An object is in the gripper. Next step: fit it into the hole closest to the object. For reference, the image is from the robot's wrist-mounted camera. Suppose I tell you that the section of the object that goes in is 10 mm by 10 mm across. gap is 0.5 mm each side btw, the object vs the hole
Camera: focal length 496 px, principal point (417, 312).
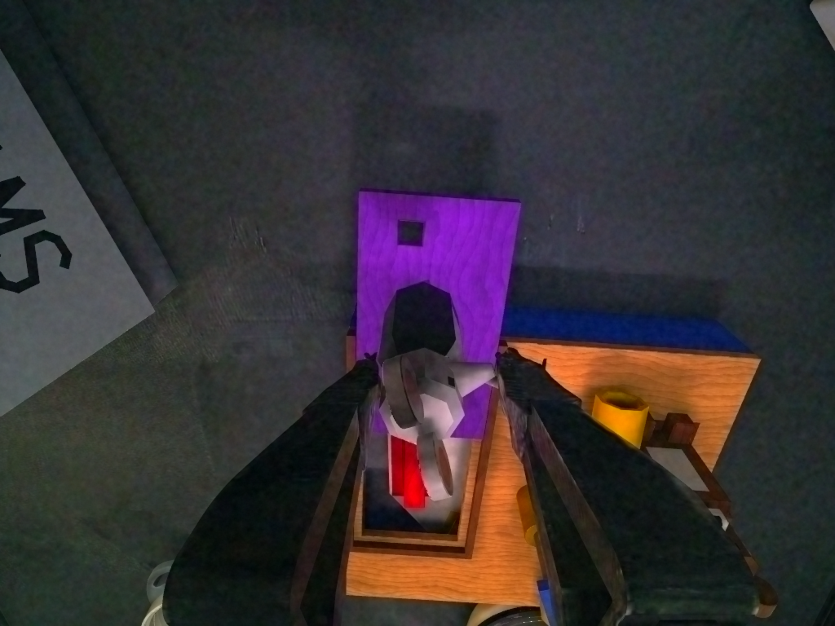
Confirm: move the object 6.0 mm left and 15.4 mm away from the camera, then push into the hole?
Not yet. That move goes the wrong way. Twist the object 22.7 deg clockwise, as seen from its tail end. Shift the object 6.0 mm left and 15.4 mm toward the camera. Then slide it straight in.
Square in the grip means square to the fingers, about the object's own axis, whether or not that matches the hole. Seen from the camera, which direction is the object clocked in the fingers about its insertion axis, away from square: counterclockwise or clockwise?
counterclockwise
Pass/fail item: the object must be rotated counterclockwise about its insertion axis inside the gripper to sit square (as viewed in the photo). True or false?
False
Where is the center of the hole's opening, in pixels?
(411, 233)
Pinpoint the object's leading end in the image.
(421, 289)
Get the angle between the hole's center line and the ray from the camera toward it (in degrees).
17.2 deg
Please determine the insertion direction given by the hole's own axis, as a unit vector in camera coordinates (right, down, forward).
[0.02, -0.44, 0.90]
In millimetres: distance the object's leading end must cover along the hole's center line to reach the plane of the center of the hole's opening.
28.2 mm
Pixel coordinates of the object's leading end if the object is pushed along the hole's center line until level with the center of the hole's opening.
(422, 265)
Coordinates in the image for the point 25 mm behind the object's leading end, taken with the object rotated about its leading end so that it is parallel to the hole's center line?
(420, 315)
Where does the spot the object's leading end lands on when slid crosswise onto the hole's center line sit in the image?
(409, 254)
